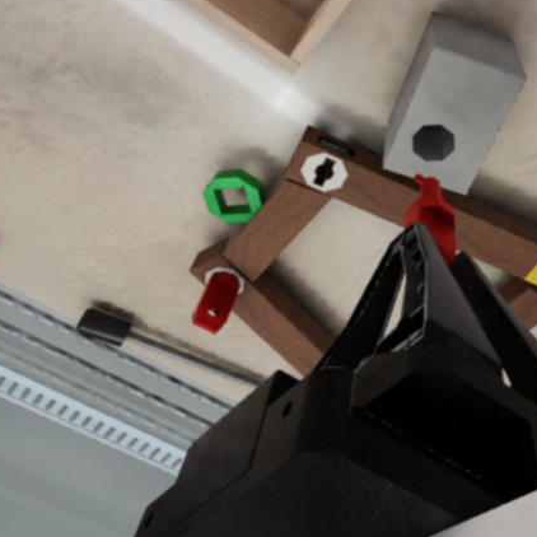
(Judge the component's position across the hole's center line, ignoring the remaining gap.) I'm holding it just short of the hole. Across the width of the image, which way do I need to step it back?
To the right.
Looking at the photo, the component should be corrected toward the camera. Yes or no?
Yes
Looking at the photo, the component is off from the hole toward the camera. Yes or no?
No
